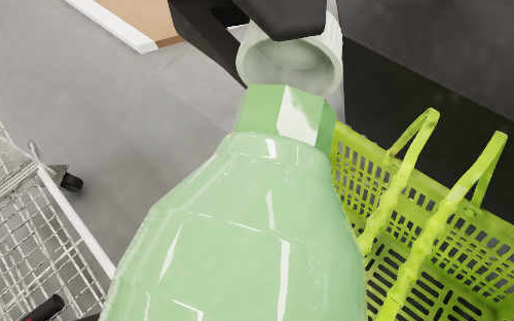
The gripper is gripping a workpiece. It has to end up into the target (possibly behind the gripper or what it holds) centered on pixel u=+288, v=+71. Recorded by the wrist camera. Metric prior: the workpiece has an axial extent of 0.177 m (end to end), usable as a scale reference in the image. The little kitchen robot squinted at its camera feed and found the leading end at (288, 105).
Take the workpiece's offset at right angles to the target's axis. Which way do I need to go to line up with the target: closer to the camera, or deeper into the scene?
Deeper into the scene.
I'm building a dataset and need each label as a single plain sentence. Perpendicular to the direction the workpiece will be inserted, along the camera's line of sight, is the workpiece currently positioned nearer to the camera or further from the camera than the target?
It is positioned nearer to the camera.
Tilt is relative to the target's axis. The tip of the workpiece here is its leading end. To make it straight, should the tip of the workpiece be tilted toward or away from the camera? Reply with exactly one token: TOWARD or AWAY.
AWAY
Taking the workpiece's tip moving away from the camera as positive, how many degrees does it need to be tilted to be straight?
16.0°
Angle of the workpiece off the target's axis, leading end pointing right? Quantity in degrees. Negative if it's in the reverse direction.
3.6
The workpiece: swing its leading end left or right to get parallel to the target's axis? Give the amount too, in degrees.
3.6 deg left
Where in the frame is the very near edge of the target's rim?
(294, 37)
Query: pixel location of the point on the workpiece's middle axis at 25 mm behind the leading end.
(267, 195)
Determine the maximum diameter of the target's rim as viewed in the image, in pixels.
93
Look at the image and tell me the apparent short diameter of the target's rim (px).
62
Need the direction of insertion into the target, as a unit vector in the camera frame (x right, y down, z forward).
[0.13, -0.82, 0.55]
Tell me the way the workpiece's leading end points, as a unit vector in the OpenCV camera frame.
[0.22, -0.93, 0.30]
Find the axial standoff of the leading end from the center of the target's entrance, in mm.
14
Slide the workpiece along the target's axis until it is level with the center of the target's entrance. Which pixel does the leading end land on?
(295, 66)
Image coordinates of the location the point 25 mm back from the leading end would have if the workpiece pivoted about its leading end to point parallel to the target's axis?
(274, 189)
